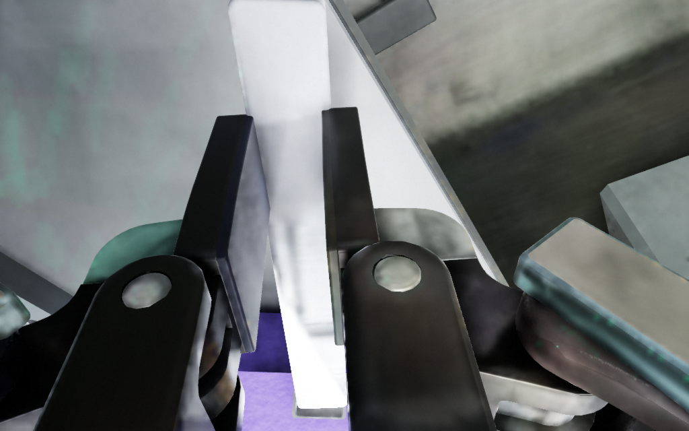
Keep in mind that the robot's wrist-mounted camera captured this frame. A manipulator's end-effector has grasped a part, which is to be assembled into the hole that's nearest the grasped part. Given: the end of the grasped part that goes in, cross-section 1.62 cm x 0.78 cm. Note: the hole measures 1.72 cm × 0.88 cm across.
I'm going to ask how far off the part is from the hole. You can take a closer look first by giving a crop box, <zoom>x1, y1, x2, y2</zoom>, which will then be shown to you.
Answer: <zoom>190, 221, 400, 431</zoom>
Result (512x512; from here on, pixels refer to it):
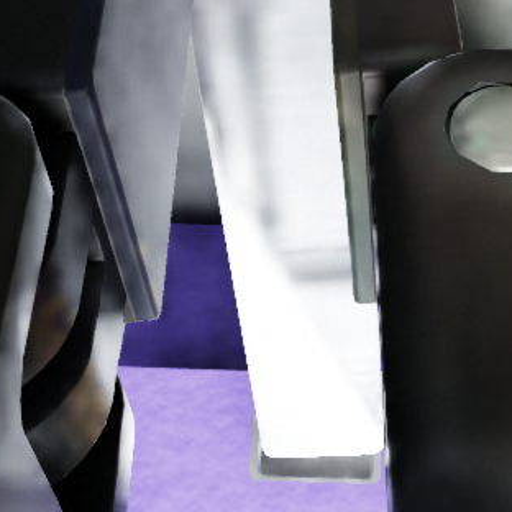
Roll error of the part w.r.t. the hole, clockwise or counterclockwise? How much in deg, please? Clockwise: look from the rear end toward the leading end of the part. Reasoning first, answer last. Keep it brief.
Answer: Across its leading end, its midline runs from (268, 437) to (382, 428)
Matched to the hole, that would run from (268, 433) to (383, 433)
So it's rolled about 5° counterclockwise
=> 5° counterclockwise
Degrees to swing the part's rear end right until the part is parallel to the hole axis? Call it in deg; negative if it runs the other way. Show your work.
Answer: Leading end at (325, 433)
50 mm back along its center line: (300, 188)
If it were straight, that would be at (333, 315)
The difference has a component of 37.1 px left
At about 9.69 px/mm, that's 37.1 / 9.69 = 3.8 mm
Its rear end leans asin(3.8 / 50) = 4° that way, so its leading end points right
=> +4
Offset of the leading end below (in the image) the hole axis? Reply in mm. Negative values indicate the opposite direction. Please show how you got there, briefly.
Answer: Leading end at (325, 433), hole at (316, 446)
Gap along the axis ≈ 16.9 mm
Pushed straight in, it lands at (324, 459)
Its miss has a component of 13.5 px toward the bottom of the picture
Scale that way ≈ 7.14 px/mm
Offset = 13.5 / 7.14 = 1.9 mm
=> +1.9
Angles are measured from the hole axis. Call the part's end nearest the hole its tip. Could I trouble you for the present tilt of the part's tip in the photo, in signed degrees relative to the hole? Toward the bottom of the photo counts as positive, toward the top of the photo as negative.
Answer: +17°
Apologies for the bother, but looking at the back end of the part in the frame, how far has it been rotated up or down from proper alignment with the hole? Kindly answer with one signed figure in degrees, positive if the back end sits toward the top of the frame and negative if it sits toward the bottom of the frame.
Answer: +17°
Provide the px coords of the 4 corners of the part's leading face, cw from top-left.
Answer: (268, 411), (380, 402), (384, 456), (268, 465)
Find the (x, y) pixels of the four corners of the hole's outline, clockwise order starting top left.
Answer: (260, 413), (374, 417), (373, 479), (256, 476)
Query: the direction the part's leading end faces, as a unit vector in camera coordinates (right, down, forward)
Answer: [0.03, 0.78, 0.63]
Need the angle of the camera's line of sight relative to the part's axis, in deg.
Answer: 30
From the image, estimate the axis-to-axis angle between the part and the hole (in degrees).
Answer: 17
